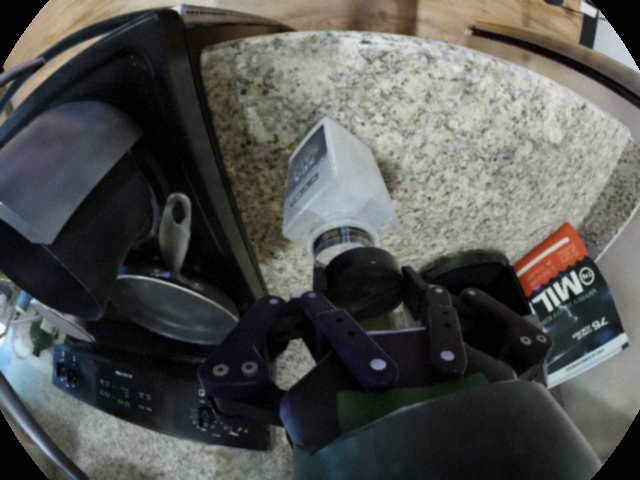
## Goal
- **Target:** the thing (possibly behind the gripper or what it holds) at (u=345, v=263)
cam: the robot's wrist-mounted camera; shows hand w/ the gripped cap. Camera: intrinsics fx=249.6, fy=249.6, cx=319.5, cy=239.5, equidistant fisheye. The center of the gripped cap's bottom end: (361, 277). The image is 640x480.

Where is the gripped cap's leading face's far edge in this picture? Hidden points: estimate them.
(364, 301)
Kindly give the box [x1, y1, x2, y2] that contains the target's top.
[311, 241, 378, 281]
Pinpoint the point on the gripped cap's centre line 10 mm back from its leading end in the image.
(363, 287)
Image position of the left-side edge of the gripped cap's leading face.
(323, 283)
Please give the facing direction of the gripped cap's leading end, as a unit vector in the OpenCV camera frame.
[-0.01, -0.58, 0.82]
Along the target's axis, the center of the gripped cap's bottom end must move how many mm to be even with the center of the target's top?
12.3 mm
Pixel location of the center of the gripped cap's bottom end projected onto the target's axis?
(347, 277)
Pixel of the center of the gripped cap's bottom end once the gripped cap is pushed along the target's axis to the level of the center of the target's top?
(359, 263)
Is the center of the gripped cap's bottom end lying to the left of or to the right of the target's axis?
Right
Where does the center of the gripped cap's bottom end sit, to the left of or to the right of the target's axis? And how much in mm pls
9.9 mm right
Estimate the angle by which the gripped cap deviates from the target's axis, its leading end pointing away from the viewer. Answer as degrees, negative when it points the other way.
13
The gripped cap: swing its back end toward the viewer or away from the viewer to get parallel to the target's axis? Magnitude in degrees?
13 deg away
